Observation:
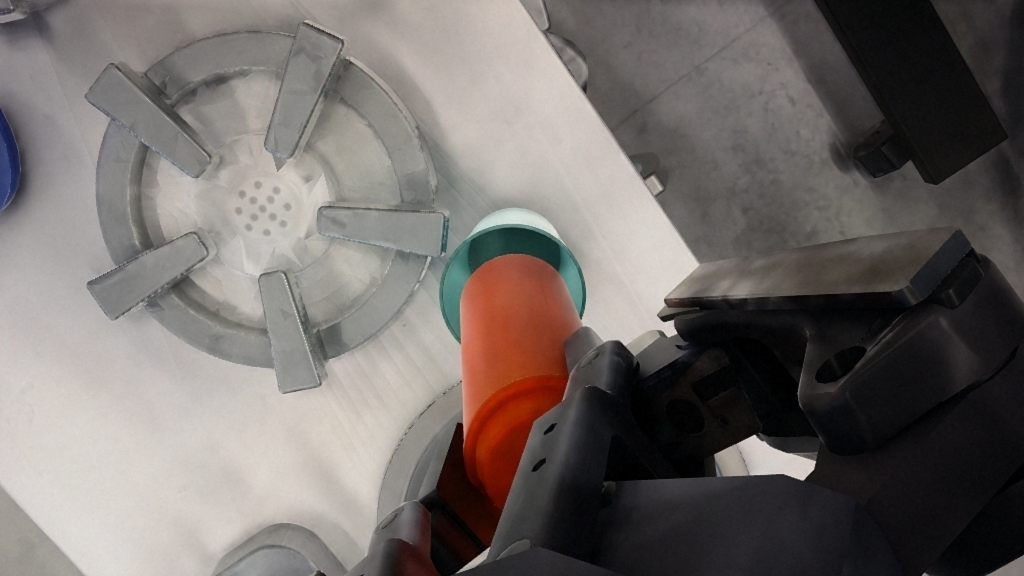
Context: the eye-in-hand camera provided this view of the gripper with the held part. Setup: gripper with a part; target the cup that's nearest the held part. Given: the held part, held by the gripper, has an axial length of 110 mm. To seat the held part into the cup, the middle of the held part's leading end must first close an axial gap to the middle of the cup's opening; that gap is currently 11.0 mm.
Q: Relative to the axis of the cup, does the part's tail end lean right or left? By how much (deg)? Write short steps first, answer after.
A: Leading end at (514, 304)
50 mm back along its center line: (530, 378)
If it were straight, that would be at (513, 356)
The difference has a component of 17.8 px right
At about 4.05 px/mm, that's 17.8 / 4.05 = 4.4 mm
Its tail end leans asin(4.4 / 50) = 5° that way, so its leading end points left
So: Right, 5 degrees
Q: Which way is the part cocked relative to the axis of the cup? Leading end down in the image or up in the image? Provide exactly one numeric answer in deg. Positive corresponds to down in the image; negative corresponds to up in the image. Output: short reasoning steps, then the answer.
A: Leading end at (514, 304)
50 mm back along its center line: (530, 378)
If it were straight, that would be at (513, 356)
The difference has a component of 23.2 px down in the image
At about 3.84 px/mm, that's 23.2 / 3.84 = 6.0 mm
Its tail end leans asin(6.0 / 50) = 7° that way, so its leading end points up in the image
So: -7
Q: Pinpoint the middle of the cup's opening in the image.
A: (512, 296)
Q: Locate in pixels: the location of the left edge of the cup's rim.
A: (442, 296)
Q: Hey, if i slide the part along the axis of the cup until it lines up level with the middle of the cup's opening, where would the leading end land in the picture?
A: (515, 296)
